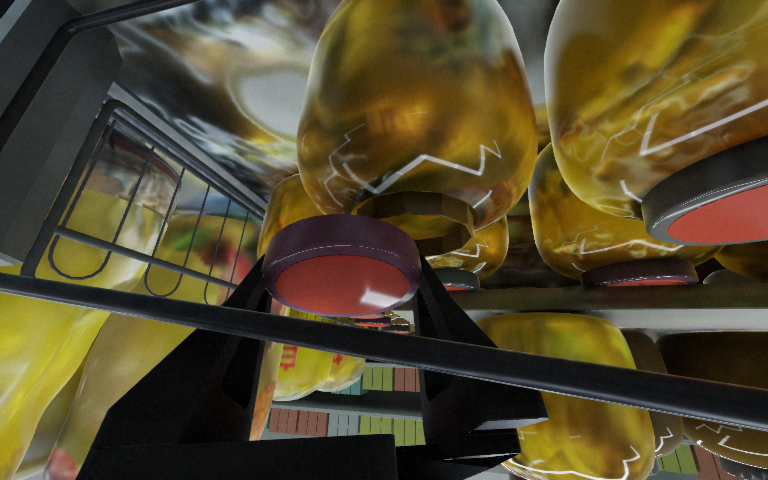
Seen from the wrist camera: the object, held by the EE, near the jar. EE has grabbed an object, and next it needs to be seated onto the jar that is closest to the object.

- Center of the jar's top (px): (413, 239)
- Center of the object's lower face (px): (345, 261)
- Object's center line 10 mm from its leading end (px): (344, 280)
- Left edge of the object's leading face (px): (269, 264)
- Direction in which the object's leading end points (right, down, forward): [-0.05, -0.81, 0.58]
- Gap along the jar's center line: 15.7 mm
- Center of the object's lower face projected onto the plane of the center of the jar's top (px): (347, 232)
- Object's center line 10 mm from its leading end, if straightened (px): (343, 281)
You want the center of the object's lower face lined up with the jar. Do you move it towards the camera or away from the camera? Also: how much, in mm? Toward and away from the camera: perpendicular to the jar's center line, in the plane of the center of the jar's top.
6.0 mm away
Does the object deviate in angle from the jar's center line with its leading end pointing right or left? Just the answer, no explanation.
Left
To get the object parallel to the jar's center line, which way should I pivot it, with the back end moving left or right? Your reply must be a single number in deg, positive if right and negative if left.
-5
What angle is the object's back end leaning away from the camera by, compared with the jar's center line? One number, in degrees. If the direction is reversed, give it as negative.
-14
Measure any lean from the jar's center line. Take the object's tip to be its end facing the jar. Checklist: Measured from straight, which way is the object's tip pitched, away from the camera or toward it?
The tip is pitched 14° away from the camera.
